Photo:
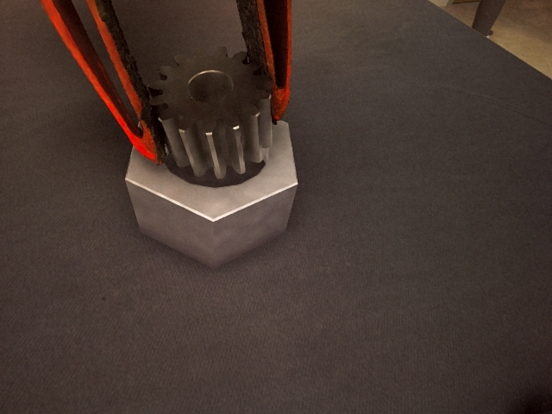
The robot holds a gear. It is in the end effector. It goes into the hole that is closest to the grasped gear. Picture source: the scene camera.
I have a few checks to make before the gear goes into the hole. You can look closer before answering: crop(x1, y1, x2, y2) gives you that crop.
crop(90, 10, 320, 240)
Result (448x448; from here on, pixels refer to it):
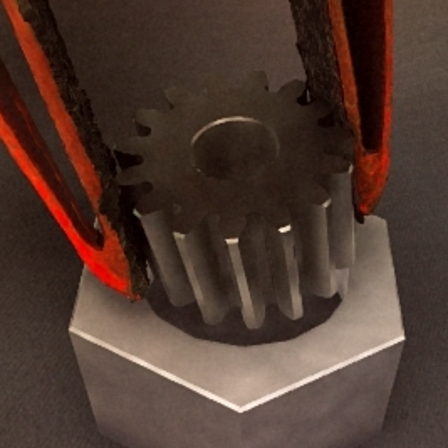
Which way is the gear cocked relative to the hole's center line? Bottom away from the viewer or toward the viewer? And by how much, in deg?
8° away
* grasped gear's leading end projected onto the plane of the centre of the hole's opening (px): (254,261)
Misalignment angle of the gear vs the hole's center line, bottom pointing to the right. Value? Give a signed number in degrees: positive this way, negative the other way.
8
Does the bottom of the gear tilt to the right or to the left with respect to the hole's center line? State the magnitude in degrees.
8° right
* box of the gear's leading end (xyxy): [151, 171, 356, 330]
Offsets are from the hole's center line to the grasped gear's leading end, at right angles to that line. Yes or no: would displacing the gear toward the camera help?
Yes
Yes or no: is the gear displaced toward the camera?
No
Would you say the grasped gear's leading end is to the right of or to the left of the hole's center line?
right
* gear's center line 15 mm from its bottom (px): (243,191)
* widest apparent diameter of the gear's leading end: 207 px
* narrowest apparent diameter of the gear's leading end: 157 px
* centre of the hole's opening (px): (245,266)
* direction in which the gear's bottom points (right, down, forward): [0.00, 0.49, 0.87]
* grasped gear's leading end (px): (254,244)
